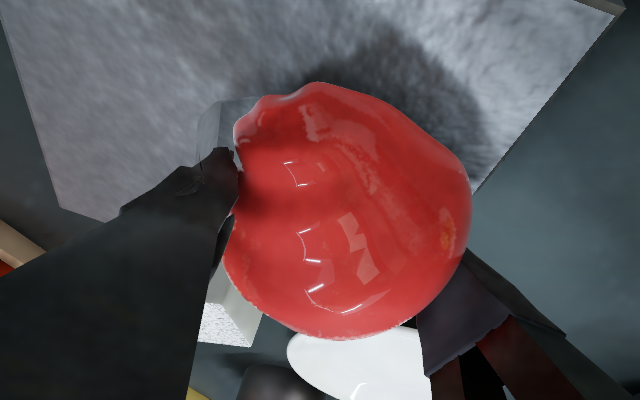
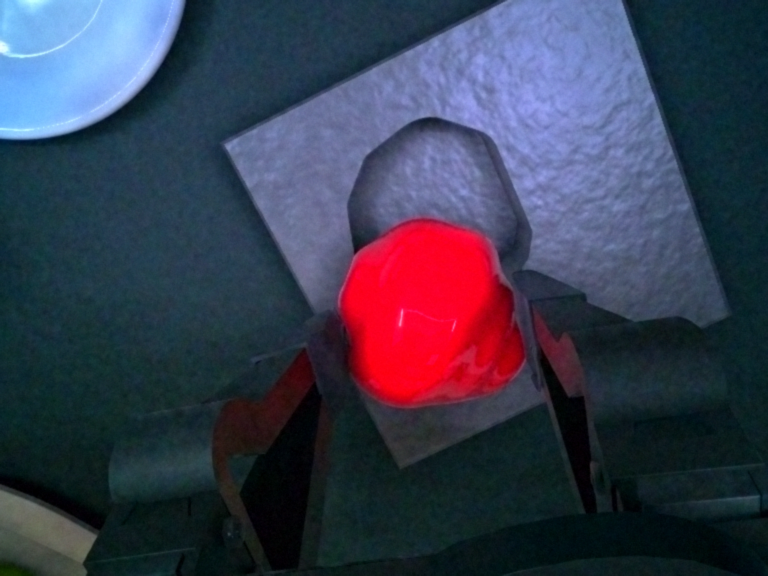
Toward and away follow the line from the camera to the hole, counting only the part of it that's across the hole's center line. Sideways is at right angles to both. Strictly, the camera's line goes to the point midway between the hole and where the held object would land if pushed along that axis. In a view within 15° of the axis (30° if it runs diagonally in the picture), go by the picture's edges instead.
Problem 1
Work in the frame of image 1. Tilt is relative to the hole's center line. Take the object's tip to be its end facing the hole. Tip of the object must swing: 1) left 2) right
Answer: 2

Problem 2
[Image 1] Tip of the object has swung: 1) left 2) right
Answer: 1

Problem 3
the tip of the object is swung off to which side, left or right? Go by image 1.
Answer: left

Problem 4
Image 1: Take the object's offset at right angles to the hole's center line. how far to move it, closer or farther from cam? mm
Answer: farther, 19.2 mm

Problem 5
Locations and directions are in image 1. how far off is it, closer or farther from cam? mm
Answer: closer, 19.2 mm

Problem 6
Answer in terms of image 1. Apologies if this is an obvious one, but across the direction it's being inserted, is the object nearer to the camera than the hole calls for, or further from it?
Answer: nearer

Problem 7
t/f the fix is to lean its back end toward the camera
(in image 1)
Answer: false

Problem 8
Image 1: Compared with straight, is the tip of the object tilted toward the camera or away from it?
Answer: The tip is tilted 6° away from the camera.

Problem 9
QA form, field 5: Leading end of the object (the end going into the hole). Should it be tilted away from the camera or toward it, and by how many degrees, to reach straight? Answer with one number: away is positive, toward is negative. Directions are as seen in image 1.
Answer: -6°

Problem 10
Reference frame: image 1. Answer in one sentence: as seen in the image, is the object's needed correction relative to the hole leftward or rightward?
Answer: Its needed correction is leftward.

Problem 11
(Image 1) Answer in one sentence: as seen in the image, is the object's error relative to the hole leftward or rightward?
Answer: Its error is rightward.

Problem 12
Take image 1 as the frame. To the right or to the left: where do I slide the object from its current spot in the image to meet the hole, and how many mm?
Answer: To the left, 12.7 mm
